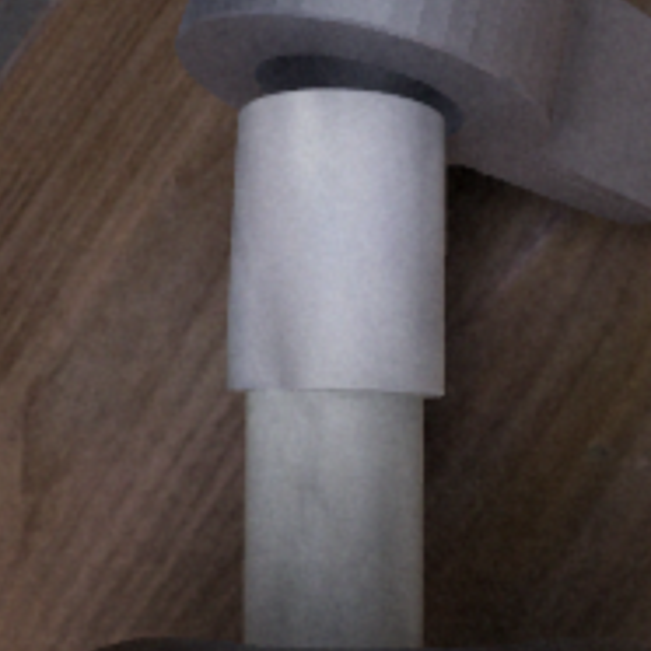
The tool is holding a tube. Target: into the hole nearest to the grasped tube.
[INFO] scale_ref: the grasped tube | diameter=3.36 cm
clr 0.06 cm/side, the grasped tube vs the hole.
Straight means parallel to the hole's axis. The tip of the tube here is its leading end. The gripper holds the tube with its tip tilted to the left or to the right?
The tip is tilted to the left.
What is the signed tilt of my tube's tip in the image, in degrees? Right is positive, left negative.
-11.6°
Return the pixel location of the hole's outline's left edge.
(254, 73)
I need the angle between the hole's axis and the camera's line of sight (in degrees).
71.3
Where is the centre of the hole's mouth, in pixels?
(358, 100)
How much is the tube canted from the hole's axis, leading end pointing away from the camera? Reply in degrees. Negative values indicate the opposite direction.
-0.4
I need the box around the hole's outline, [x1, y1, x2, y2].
[255, 54, 463, 139]
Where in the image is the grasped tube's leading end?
(341, 120)
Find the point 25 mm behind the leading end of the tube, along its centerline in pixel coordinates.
(337, 273)
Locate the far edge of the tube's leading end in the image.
(335, 147)
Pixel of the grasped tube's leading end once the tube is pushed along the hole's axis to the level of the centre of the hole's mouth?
(346, 101)
